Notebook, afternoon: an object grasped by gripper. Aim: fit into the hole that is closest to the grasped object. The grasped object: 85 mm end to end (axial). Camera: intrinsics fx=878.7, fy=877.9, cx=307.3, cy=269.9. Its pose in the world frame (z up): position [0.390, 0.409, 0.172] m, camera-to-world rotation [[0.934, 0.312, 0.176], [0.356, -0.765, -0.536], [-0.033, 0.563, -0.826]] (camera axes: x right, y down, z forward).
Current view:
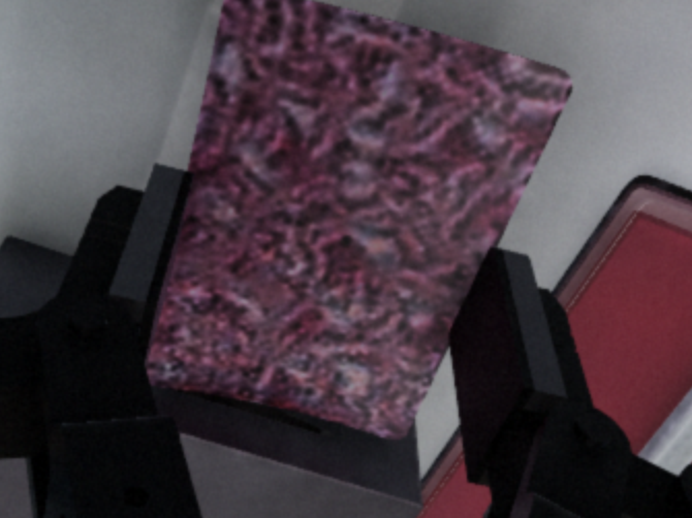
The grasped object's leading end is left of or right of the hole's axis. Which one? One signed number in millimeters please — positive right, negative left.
+17.3
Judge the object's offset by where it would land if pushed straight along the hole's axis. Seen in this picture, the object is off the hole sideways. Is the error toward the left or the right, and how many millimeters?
Toward the right, 17.3 mm
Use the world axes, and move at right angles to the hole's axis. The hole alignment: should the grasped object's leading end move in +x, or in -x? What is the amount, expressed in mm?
-x, 17.0 mm
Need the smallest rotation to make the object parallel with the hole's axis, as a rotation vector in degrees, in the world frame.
[-2, 0, -6]
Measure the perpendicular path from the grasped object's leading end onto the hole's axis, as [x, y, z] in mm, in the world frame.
[-17.0, 0.0, -3.0]
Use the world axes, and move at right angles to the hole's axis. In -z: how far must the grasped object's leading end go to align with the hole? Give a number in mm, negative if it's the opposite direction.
+3.0
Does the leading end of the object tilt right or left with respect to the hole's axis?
right
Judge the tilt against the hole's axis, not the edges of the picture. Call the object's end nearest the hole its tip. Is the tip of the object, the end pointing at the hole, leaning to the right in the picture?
Yes
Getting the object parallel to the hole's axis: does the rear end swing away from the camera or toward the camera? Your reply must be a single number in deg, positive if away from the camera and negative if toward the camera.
+3
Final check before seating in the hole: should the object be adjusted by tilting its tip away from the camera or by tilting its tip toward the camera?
It should be adjusted by tilting its tip 3° toward the camera.
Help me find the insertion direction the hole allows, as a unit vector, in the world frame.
[0.00, -1.00, 0.00]
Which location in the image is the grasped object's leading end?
(275, 410)
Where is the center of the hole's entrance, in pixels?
(193, 387)
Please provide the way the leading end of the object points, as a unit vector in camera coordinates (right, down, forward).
[-0.26, 0.77, 0.58]
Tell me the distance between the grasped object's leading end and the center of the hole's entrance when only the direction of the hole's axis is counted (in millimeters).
3.3 mm
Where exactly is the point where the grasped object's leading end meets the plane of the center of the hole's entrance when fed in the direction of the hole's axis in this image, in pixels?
(269, 421)
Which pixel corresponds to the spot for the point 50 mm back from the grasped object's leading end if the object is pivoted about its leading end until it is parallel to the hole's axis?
(370, 217)
